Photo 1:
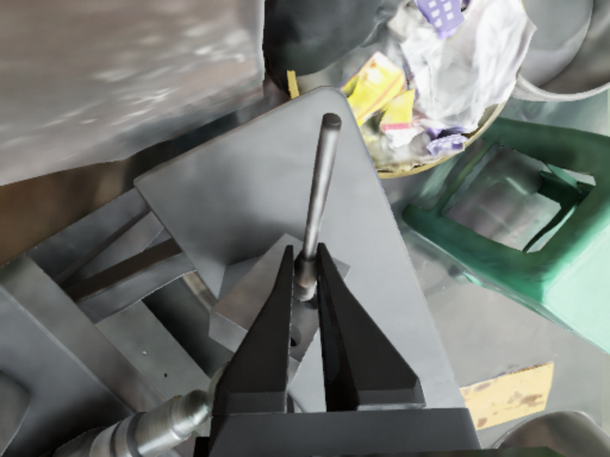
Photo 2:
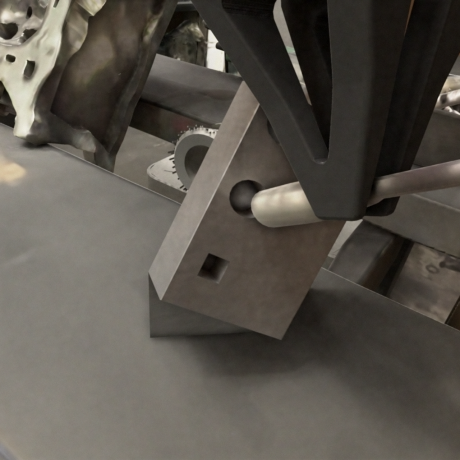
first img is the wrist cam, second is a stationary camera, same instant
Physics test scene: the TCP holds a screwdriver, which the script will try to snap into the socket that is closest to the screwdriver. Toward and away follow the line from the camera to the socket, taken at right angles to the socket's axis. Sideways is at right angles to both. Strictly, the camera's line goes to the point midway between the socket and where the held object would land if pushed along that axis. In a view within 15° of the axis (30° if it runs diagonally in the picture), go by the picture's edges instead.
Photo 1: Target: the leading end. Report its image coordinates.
[301, 290]
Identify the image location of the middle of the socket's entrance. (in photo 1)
[309, 299]
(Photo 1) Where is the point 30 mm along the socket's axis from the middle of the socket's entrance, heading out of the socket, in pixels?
[323, 265]
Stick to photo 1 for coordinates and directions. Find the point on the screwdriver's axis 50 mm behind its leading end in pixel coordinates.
[308, 252]
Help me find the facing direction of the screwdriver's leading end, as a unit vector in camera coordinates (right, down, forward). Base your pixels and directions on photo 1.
[-0.08, 0.53, 0.84]
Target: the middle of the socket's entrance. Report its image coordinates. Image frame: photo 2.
[249, 199]
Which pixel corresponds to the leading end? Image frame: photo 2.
[268, 209]
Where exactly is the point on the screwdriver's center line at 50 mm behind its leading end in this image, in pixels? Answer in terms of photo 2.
[380, 187]
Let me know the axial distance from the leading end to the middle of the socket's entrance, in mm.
3.6 mm
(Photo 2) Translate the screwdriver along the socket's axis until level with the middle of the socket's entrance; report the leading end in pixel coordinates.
[264, 206]
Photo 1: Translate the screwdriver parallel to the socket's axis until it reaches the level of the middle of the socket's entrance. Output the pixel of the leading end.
[300, 294]
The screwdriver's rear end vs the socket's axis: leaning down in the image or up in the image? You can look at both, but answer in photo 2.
Up
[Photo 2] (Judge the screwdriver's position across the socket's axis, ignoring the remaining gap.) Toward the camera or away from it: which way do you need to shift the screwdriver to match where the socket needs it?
Toward
